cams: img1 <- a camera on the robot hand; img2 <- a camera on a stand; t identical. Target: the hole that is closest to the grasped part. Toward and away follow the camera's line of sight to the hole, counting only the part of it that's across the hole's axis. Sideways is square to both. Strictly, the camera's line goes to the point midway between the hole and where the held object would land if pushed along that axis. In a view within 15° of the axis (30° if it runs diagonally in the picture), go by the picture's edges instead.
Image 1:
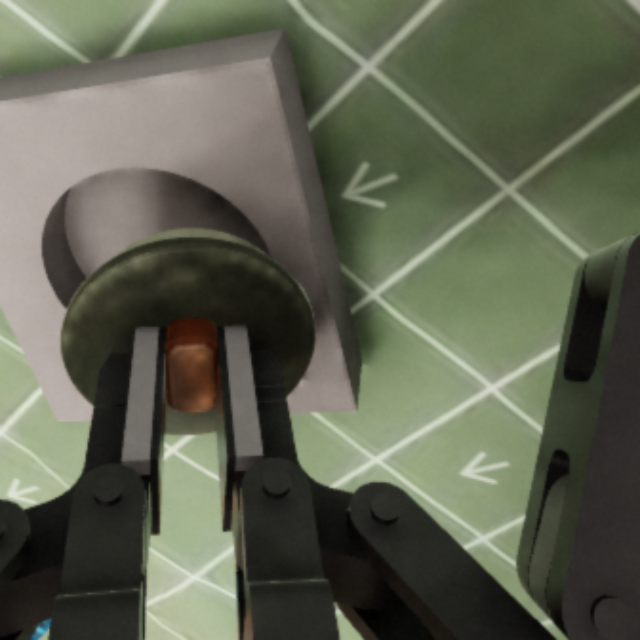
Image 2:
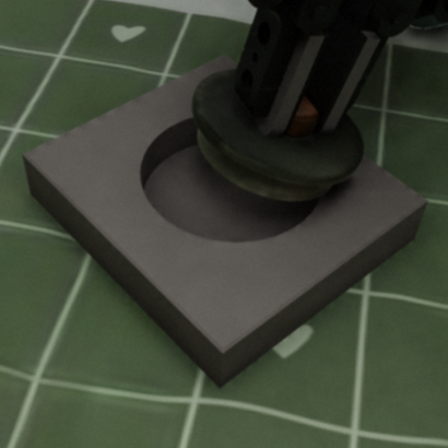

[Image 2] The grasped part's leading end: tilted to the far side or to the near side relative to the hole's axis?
near side

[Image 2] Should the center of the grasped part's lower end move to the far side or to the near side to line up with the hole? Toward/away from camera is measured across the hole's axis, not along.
near side

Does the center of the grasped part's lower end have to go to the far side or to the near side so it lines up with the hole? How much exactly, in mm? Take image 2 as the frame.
near side, 3.0 mm

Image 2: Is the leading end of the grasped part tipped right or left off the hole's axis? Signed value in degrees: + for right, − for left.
-14

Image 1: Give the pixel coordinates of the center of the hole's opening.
[157, 274]

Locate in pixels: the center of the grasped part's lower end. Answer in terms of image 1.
[190, 308]

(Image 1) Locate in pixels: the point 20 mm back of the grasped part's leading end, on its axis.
[190, 367]

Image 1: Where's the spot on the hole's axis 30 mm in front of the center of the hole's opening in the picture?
[114, 355]

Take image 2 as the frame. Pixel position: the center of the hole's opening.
[232, 172]

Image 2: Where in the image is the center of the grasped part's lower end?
[266, 153]

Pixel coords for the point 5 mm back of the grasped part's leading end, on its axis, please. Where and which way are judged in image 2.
[271, 141]

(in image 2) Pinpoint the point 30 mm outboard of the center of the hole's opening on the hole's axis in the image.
[237, 103]

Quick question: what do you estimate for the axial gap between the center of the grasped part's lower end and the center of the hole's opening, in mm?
7.6 mm

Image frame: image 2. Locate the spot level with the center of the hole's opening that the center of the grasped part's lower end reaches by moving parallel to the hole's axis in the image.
[264, 169]

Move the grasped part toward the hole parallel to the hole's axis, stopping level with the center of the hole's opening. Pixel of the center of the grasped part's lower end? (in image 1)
[198, 290]

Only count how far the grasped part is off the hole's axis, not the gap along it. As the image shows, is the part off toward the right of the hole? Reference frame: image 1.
Yes

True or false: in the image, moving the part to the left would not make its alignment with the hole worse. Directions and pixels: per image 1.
True
